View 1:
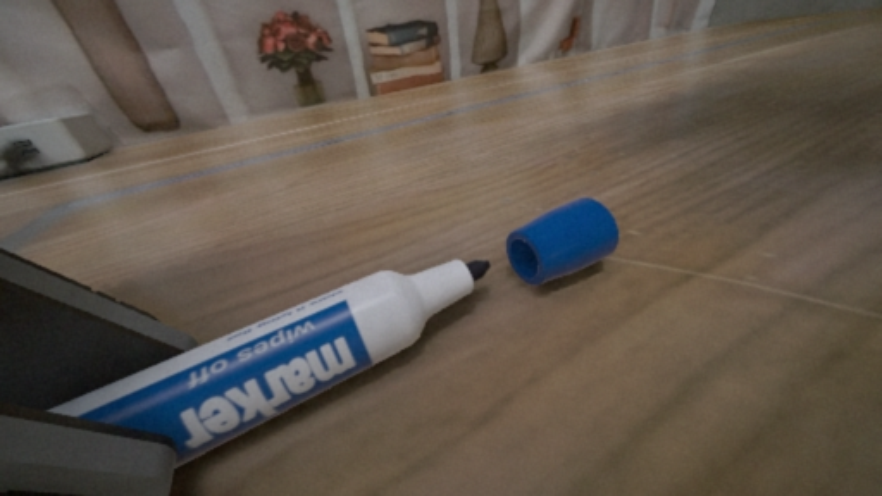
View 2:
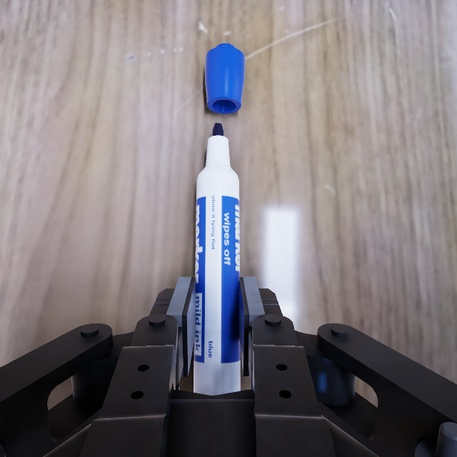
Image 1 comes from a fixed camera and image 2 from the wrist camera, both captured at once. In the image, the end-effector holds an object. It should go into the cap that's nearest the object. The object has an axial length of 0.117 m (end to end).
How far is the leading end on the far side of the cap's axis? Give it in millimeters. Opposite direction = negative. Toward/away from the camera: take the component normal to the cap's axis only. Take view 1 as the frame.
2.1

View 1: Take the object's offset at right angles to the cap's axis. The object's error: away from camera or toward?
Away from the camera.

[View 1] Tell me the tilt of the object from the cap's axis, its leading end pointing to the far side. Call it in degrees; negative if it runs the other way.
0

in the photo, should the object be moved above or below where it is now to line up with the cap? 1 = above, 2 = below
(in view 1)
2

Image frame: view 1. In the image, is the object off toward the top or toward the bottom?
Top

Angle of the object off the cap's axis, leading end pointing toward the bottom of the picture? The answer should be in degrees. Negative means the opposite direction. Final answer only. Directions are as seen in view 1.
-1

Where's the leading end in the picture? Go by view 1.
[492, 262]

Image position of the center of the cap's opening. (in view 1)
[523, 258]

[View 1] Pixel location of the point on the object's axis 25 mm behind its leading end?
[404, 304]

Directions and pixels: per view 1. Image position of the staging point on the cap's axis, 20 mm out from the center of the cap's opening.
[456, 288]

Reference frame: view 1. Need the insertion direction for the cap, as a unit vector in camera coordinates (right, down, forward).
[0.88, -0.35, 0.31]

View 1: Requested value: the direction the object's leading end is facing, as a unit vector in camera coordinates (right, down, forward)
[0.87, -0.37, 0.32]

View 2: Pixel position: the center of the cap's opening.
[224, 106]

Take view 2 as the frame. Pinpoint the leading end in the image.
[216, 121]

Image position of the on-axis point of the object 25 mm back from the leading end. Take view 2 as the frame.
[216, 175]

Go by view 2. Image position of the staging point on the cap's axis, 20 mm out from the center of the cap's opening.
[223, 148]

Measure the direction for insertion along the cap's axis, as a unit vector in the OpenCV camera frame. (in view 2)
[0.02, -0.98, 0.19]

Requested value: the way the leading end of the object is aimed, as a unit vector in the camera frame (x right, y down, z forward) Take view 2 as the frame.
[0.00, -0.98, 0.18]

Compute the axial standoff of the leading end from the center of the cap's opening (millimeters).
7.5

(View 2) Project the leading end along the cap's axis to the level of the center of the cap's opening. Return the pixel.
[217, 105]

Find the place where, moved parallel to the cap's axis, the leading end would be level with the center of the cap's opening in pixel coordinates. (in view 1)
[515, 252]

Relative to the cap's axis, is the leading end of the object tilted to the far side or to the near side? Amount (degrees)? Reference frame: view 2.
1° to the near side
